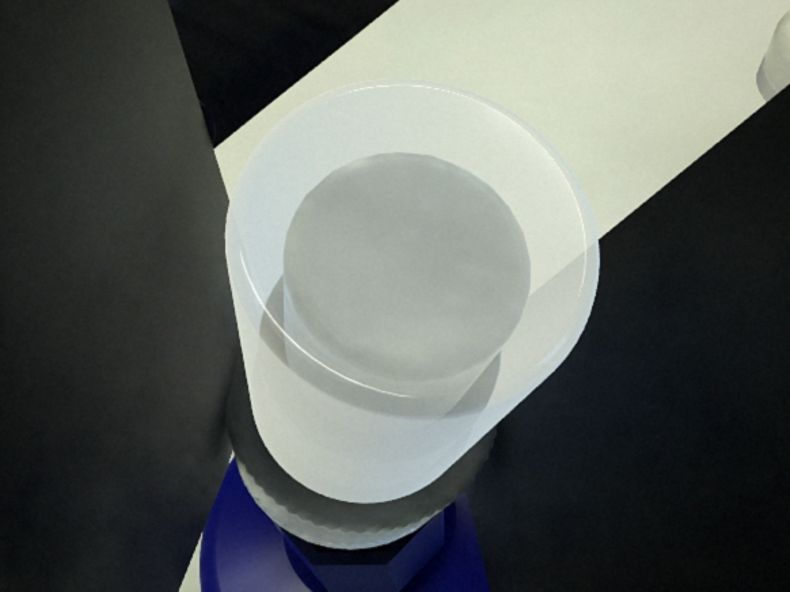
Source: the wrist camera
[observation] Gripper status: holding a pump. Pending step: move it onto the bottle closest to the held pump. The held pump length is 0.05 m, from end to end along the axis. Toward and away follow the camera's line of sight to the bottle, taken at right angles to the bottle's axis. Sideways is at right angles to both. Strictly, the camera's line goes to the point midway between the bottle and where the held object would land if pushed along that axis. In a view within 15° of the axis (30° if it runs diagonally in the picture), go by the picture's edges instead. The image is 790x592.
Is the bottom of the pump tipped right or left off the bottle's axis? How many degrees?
8 degrees left
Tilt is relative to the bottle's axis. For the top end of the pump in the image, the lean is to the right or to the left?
right
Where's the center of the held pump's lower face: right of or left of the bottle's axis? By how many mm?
1.9 mm right
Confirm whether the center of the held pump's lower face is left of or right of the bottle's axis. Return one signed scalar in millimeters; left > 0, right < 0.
-1.9
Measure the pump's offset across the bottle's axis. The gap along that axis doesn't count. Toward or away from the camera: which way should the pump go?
Toward the camera
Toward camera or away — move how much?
3.3 mm toward the camera.
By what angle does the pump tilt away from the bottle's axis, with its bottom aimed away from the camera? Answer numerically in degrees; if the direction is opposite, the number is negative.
16
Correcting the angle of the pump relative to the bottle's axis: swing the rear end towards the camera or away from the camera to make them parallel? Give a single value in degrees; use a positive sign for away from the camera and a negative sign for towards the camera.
16
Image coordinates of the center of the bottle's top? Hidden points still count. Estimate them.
[355, 477]
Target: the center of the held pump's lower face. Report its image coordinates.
[354, 423]
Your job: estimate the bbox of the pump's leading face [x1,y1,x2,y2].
[233, 313, 469, 549]
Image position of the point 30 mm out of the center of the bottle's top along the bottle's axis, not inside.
[309, 350]
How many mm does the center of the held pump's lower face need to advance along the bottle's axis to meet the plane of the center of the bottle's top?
7.1 mm
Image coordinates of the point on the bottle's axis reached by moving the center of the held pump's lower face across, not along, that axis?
[346, 453]
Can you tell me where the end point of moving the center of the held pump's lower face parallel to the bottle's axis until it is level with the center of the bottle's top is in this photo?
[362, 448]
